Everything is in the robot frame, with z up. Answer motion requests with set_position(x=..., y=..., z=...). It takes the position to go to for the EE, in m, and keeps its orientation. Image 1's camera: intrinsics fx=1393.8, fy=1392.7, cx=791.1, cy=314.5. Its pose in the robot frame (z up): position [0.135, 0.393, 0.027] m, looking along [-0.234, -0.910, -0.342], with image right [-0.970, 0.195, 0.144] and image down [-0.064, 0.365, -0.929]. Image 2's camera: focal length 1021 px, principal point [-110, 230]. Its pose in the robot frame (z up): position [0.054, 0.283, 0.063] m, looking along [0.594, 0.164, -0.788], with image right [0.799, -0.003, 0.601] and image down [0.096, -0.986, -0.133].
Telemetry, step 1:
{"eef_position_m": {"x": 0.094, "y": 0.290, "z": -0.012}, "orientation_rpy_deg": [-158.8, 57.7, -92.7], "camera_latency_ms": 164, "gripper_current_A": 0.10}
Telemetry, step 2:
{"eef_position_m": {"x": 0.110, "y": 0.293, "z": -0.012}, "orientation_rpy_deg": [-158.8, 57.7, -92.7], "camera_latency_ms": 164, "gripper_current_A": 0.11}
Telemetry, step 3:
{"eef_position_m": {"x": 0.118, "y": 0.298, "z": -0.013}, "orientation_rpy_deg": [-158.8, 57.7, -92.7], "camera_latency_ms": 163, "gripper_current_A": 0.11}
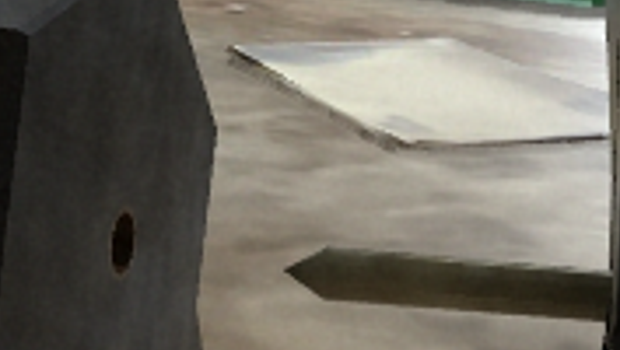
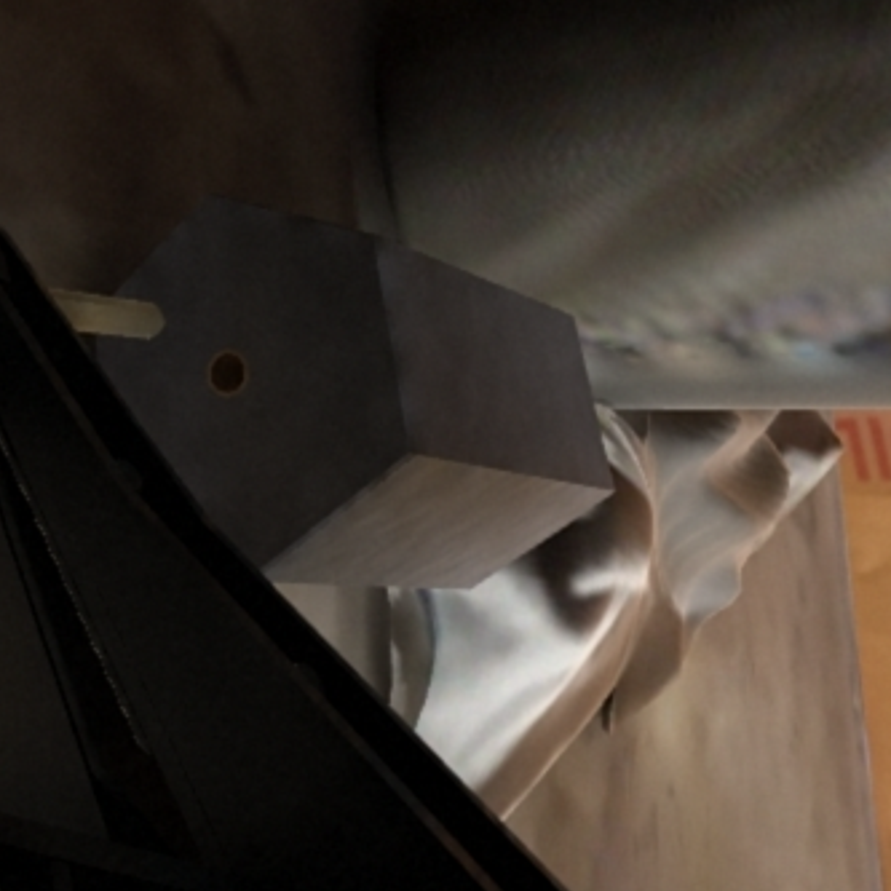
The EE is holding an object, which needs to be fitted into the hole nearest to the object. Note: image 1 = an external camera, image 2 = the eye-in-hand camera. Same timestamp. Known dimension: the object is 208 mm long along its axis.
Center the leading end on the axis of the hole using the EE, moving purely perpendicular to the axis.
set_position(x=0.118, y=0.294, z=-0.014)

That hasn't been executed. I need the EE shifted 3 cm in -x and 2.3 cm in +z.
set_position(x=0.088, y=0.298, z=0.010)
